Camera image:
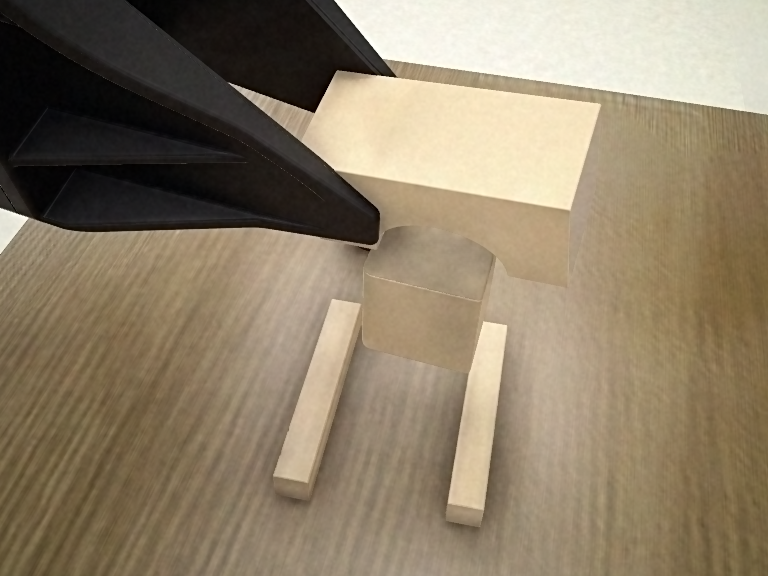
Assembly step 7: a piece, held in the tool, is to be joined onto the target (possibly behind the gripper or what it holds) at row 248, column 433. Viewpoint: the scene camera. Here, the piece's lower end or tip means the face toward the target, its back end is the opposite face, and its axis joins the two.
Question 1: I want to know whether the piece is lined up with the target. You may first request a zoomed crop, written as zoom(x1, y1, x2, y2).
zoom(250, 0, 680, 430)
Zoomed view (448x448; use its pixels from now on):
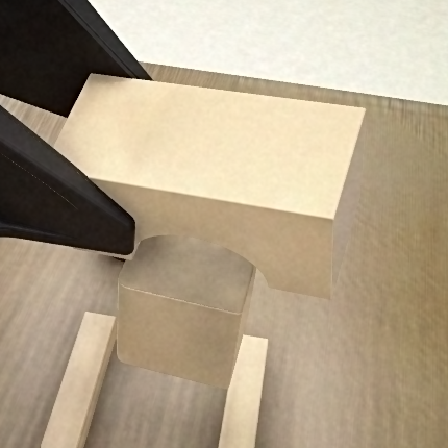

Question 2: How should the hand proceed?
Tilt the piece's back end 10° to the right and 12° away from the viewer, pivoting on its lower end. Roll it 4° anticlockwise, as seen from its back end. Move the piece 4.5 mm to the left and 1.5 mm toward the viewer. Then guide it straight on.

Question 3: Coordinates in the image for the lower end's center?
[214, 223]

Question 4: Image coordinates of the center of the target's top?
[191, 258]

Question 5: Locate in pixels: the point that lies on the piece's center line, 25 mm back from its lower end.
[202, 152]

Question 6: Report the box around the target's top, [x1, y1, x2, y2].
[113, 208, 264, 314]

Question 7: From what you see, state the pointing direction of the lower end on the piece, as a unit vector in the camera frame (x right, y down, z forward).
[0.17, 0.53, 0.83]

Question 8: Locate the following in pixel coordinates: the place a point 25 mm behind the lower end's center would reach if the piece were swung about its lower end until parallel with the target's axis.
[224, 136]

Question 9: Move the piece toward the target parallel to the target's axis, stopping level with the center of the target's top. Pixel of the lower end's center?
[210, 256]
